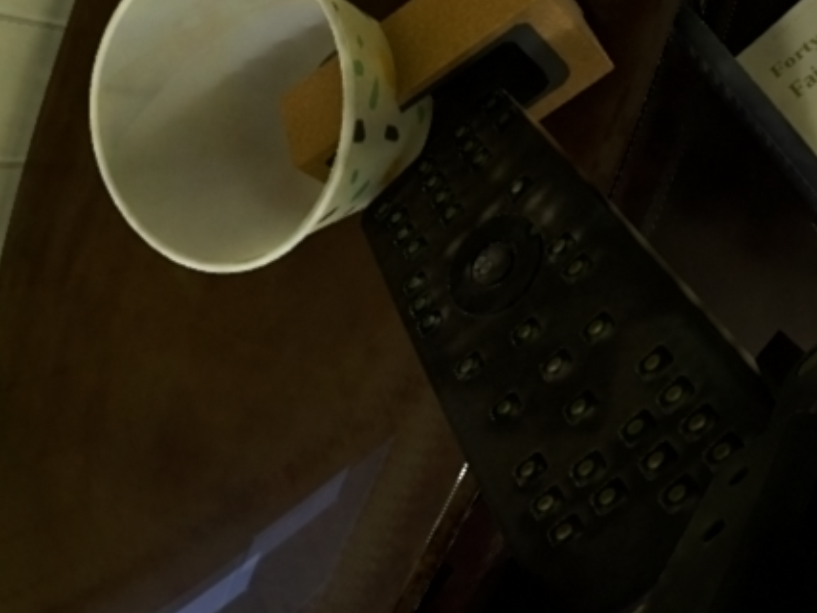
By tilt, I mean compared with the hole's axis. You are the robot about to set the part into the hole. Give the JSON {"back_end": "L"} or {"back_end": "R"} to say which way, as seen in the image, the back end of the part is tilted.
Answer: {"back_end": "R"}
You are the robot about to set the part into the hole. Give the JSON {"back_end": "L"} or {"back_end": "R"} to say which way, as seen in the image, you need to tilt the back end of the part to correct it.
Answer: {"back_end": "L"}
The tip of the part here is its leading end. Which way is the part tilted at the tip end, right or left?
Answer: Left
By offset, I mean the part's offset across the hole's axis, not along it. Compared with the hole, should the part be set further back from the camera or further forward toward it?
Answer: Further forward
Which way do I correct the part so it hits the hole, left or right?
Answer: right
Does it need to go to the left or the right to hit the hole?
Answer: right
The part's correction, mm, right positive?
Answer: 6 mm
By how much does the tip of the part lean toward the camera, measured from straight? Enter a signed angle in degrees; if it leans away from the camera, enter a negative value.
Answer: -18°
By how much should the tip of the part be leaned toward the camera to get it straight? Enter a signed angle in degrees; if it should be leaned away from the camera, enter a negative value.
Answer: 18°
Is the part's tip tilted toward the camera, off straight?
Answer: No.
